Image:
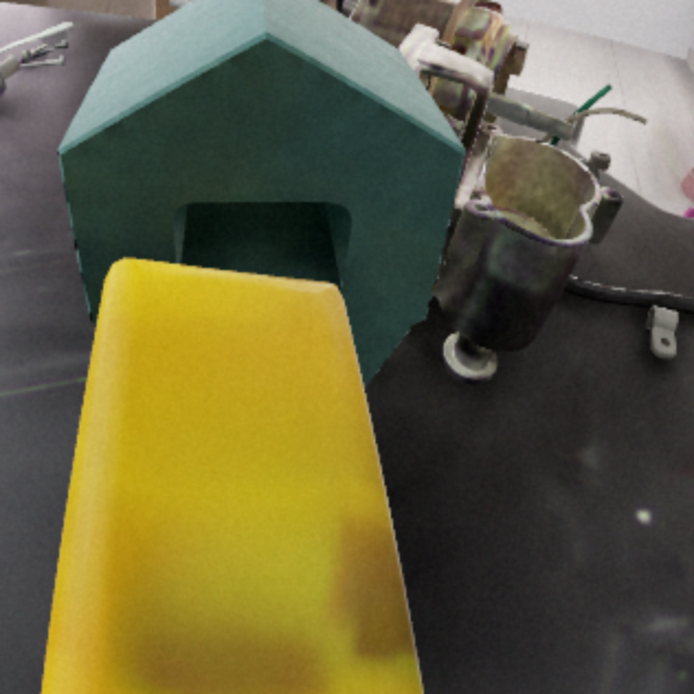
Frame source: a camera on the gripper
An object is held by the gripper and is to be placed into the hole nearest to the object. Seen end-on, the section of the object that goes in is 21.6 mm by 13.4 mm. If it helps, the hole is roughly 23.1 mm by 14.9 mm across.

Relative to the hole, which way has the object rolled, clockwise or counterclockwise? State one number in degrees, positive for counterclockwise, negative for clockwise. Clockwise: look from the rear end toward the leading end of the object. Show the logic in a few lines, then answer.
Across its leading end, its midline runs from [110, 294] to [325, 326]
Matched to the hole, that would run from [110, 310] to [329, 311]
So it's rolled about 12° clockwise
Answer: -12
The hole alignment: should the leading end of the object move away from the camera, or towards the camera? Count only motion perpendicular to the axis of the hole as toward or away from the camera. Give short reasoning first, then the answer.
Leading end at [219, 312], hole at [262, 248]
Gap along the axis ≈ 22.6 mm
Pushed straight in, it lands at [224, 181]
Its miss has a component of 67.4 px towards the camera
Scale that way ≈ 6.47 px/mm
Offset = 67.4 / 6.47 = 10.4 mm
Answer: away
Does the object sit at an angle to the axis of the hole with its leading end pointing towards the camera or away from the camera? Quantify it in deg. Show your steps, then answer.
If it were straight, the object would be seen about 44° from end-on
It's seen about 44° from end-on
Its rear end leans 44 - 44 = 0°
Answer: 0°
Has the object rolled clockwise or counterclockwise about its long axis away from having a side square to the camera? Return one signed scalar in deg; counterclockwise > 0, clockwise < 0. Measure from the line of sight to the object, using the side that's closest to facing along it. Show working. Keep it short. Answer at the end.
Across its leading end, its midline runs from [110, 294] to [325, 326]
Square to the camera, that would run from [110, 307] to [328, 314]
So it's rolled about 9° clockwise
Answer: -9
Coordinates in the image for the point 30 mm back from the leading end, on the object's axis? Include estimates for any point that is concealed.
[209, 641]
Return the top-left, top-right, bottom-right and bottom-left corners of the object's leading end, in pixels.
[115, 240], [345, 276], [307, 370], [105, 341]
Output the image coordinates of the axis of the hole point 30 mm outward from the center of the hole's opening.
[271, 442]
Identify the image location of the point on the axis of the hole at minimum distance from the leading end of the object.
[268, 383]
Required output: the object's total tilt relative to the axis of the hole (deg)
1°
